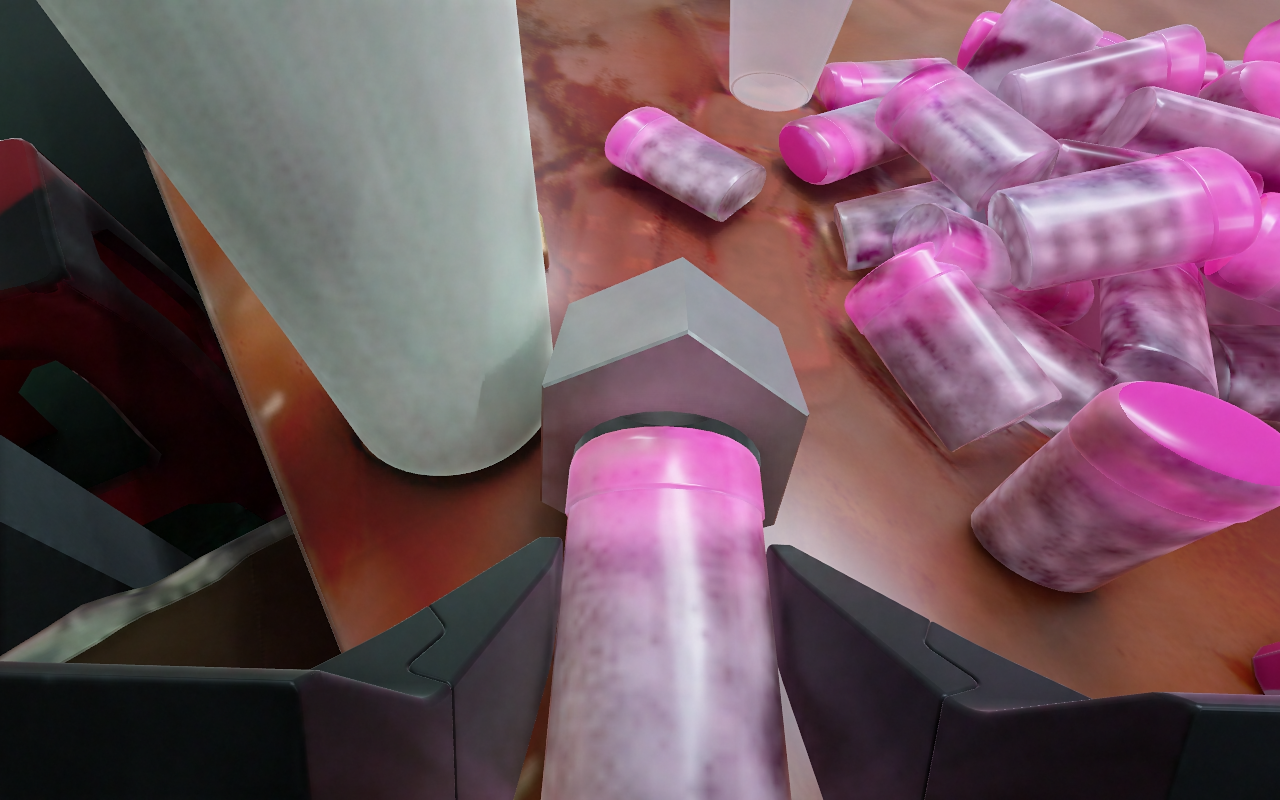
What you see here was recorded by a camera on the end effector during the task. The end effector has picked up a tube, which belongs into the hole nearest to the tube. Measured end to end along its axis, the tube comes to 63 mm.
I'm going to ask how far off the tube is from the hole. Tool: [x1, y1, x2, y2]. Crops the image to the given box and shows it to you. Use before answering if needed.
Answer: [230, 60, 970, 800]
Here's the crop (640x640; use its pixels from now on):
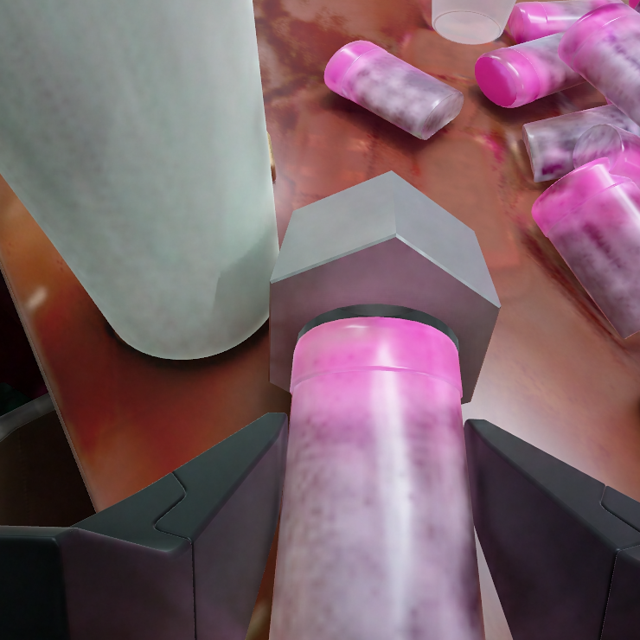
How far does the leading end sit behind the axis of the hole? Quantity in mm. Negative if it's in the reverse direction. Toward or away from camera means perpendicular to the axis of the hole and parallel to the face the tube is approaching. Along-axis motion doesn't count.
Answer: -7.1
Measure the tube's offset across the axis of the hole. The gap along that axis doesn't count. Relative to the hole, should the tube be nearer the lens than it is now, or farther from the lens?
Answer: Farther
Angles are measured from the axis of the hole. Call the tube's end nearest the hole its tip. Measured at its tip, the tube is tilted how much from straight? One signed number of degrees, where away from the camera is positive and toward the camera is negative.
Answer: -20.5°
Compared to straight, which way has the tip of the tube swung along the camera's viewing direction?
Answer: Toward the camera
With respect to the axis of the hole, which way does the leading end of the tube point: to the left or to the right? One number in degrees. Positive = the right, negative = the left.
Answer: -0.3
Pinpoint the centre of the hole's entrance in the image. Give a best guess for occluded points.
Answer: [377, 347]
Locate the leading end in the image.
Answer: [375, 336]
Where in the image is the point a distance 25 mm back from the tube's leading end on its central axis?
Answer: [376, 440]
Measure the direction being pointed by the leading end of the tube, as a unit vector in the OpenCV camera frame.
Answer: [0.02, -0.80, 0.59]
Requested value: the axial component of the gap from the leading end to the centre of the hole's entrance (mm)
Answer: 4.9
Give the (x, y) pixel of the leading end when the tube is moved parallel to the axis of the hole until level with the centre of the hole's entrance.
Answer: [375, 324]
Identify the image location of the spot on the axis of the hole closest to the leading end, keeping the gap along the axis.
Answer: [377, 360]
